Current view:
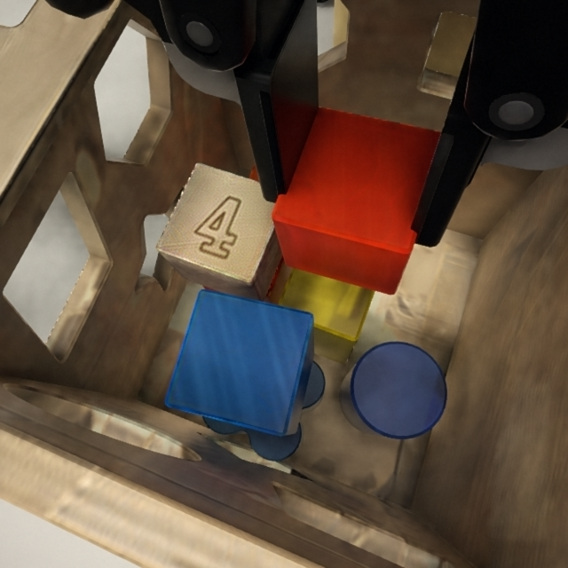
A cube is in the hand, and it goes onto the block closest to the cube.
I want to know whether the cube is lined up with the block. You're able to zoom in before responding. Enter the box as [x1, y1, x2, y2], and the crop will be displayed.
[210, 110, 500, 400]
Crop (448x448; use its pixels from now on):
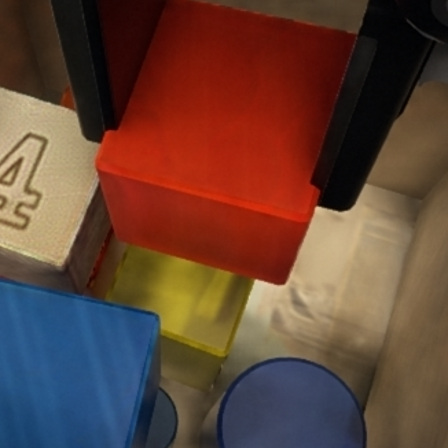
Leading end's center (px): [222, 187]
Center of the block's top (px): [185, 273]
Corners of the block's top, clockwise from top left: [147, 193], [271, 236], [227, 358], [98, 310]
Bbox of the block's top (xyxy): [98, 193, 271, 358]
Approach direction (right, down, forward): [0.06, 0.30, 0.95]
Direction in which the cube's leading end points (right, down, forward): [0.11, 0.32, 0.94]
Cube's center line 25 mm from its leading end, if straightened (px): [237, 111]
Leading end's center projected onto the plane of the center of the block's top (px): [209, 253]
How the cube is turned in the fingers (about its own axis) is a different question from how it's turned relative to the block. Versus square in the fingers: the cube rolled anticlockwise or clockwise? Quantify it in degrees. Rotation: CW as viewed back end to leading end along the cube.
Anticlockwise, 1 degree
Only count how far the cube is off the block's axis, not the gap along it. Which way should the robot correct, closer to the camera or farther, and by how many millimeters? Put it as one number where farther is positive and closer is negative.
-5 mm
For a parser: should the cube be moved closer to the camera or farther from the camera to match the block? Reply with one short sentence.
It should be moved closer to the camera.
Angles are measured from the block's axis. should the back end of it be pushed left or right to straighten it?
right
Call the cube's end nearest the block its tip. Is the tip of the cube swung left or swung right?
It's swung right.
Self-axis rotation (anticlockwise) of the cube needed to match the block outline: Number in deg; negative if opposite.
-3
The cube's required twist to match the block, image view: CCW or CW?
CW
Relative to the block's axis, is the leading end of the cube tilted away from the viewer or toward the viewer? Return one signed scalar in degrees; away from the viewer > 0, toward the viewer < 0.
-1
